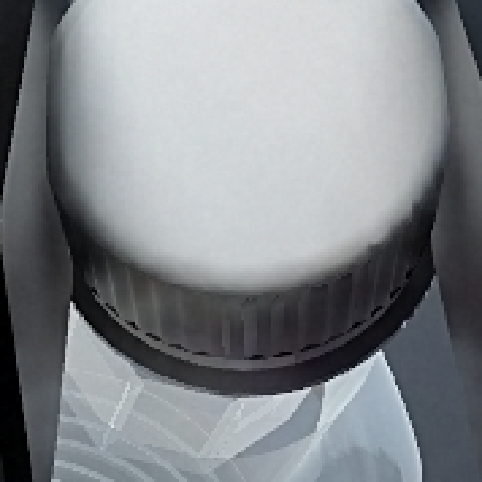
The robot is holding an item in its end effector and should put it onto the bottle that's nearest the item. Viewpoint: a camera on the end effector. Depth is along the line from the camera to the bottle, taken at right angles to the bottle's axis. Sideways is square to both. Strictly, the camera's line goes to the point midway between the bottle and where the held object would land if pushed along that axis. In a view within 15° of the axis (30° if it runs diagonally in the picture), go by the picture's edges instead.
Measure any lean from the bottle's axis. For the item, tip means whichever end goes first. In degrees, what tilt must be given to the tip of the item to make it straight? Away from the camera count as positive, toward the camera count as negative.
-7.2°

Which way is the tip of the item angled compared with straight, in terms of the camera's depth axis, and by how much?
Away from the camera, 7.2°

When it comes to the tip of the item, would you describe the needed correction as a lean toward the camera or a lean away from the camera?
Toward

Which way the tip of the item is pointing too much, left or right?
It points too much to the right.

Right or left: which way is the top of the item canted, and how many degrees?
Left, 11.4 degrees

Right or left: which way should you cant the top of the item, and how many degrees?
Right, 11.4 degrees
